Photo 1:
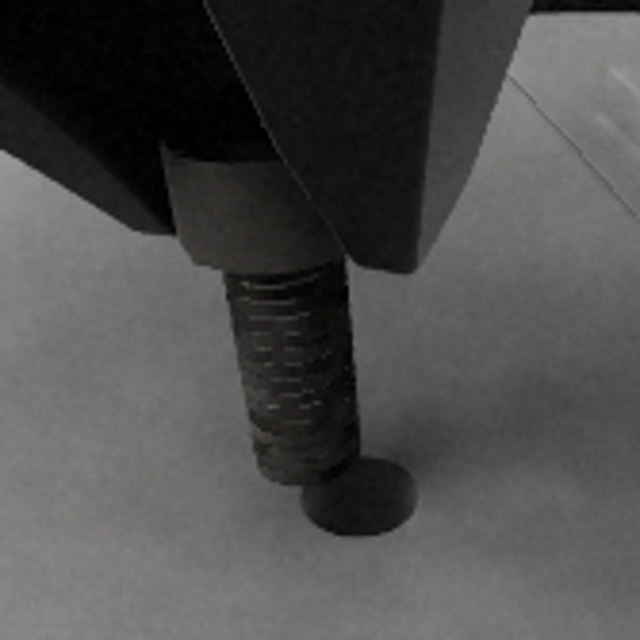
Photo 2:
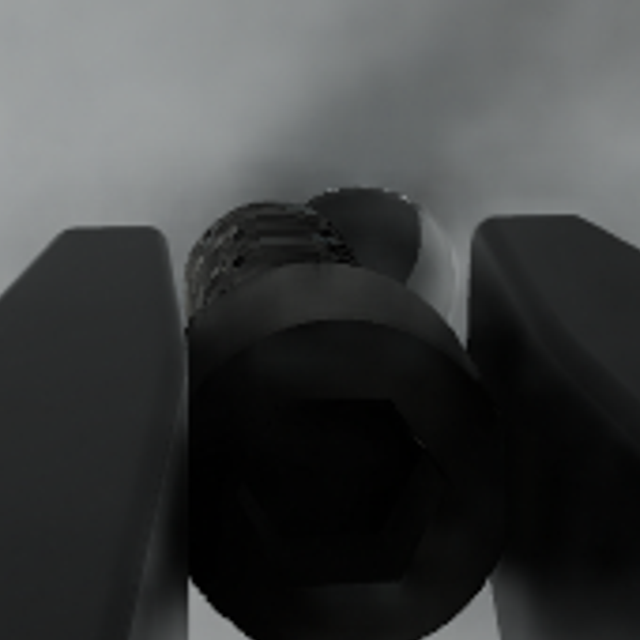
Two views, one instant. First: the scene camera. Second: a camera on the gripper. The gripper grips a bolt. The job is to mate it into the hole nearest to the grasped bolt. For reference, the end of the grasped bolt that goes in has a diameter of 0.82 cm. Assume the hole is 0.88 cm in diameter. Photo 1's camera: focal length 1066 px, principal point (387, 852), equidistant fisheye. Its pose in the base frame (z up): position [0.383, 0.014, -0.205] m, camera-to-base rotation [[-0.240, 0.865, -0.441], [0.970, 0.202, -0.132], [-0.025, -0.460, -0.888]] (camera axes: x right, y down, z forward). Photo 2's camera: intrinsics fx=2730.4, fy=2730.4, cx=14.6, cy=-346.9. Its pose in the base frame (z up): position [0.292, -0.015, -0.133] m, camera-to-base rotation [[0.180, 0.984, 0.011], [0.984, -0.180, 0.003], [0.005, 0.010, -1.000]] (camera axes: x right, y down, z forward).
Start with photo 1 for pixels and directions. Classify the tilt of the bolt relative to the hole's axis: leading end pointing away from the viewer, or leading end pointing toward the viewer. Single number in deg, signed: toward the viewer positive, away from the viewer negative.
-1
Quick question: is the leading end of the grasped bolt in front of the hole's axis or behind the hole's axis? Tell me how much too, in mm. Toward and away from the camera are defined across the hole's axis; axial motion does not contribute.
3 mm behind
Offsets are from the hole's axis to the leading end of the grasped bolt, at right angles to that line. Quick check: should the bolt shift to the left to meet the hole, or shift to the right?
It should shift to the right.
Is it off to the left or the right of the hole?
left
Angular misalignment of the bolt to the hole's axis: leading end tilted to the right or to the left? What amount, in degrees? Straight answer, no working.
1 degree right
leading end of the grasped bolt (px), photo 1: (308, 451)
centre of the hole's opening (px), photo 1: (360, 494)
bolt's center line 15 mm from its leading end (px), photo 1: (287, 291)
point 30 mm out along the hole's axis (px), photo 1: (338, 136)
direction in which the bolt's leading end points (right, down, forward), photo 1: [0.04, 0.44, 0.89]
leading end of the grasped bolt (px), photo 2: (269, 285)
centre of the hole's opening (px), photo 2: (359, 281)
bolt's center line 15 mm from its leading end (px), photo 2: (303, 381)
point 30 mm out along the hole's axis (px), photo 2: (467, 480)
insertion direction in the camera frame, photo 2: [0.00, -0.01, 1.00]
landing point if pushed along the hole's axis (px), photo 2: (264, 271)
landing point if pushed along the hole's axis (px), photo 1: (310, 476)
